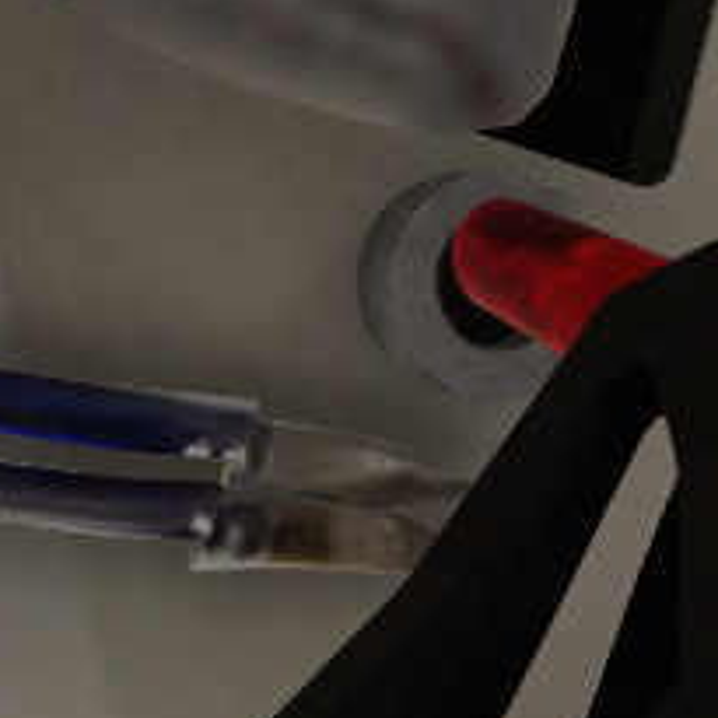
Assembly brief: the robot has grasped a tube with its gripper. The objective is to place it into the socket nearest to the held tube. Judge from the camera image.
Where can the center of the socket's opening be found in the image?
[499, 282]
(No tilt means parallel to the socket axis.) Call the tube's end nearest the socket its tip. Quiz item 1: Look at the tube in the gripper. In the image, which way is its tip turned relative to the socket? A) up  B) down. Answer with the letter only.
A
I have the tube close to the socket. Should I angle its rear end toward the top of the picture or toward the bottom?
Top
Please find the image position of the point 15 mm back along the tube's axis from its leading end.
[553, 276]
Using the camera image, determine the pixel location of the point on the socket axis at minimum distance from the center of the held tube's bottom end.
[568, 289]
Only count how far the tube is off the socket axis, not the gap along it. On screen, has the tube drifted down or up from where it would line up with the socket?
Up
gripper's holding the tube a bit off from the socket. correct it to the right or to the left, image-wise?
to the right
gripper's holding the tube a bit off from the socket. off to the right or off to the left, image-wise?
to the left
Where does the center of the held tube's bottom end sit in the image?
[500, 253]
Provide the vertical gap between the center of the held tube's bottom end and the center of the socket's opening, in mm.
30
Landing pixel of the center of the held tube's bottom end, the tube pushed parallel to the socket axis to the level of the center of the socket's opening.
[439, 251]
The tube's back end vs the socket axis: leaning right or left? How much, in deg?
6.4 deg right
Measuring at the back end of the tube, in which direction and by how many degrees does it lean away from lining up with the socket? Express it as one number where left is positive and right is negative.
-6.4°
